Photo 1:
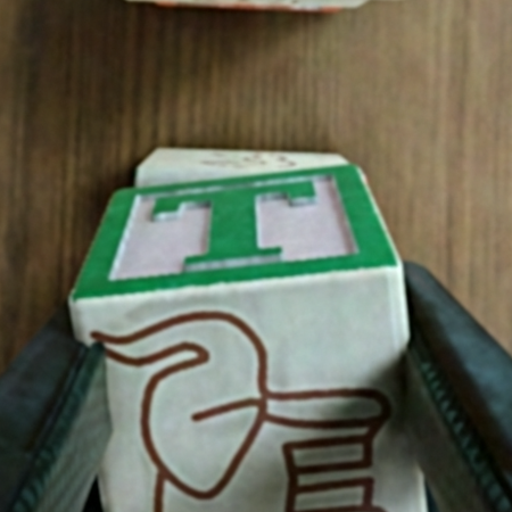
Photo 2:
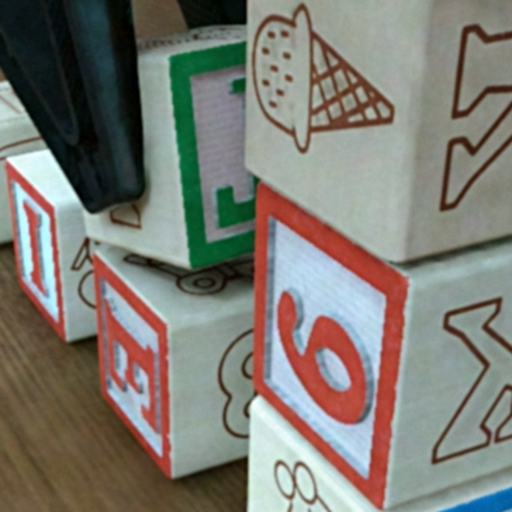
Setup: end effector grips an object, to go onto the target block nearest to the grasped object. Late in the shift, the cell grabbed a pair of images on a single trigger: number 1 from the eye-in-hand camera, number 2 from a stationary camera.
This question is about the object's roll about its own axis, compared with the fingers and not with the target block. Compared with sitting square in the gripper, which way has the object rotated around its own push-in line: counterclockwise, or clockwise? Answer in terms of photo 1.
It has rotated counterclockwise, by 5.5 degrees.
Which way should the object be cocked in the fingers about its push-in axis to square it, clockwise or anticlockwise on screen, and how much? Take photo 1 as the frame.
clockwise, 5.5°
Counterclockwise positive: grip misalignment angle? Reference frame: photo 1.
+5.5°
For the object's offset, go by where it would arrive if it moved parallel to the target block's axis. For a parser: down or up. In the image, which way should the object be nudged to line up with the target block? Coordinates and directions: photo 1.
down
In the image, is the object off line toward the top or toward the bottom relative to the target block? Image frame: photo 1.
Toward the top
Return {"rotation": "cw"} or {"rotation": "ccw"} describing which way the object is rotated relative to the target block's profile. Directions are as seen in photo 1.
{"rotation": "ccw"}
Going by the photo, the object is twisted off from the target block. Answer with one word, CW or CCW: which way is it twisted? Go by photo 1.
CCW
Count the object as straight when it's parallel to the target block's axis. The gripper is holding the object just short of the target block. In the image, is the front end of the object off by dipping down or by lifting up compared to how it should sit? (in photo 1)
up
